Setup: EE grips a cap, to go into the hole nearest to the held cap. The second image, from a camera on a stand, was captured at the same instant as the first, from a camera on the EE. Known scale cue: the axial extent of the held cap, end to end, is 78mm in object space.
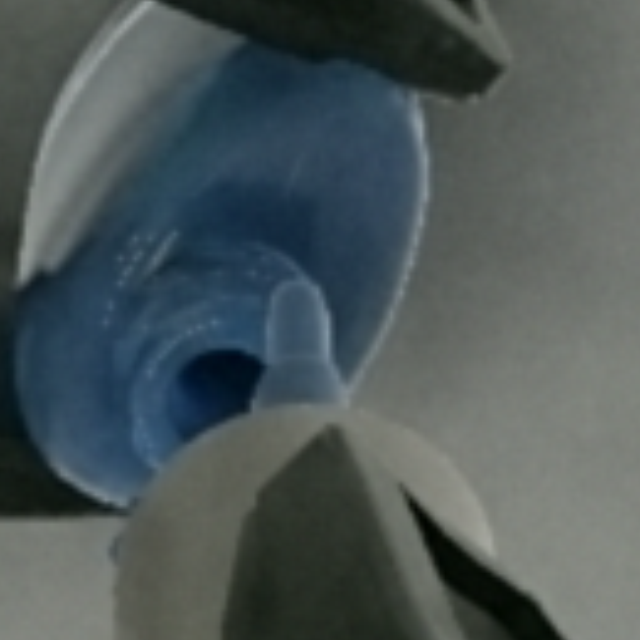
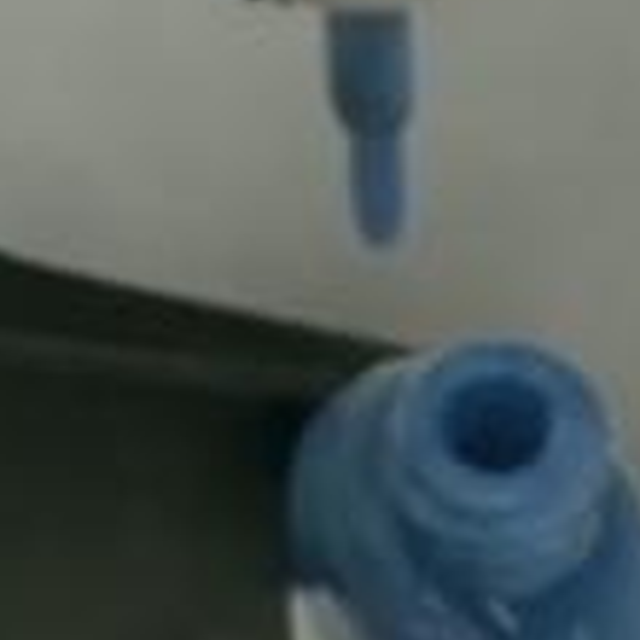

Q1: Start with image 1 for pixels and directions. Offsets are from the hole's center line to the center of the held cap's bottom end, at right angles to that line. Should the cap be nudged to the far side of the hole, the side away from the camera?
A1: Yes
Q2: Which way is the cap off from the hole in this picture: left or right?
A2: right
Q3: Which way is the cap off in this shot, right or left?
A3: It's off to the right.
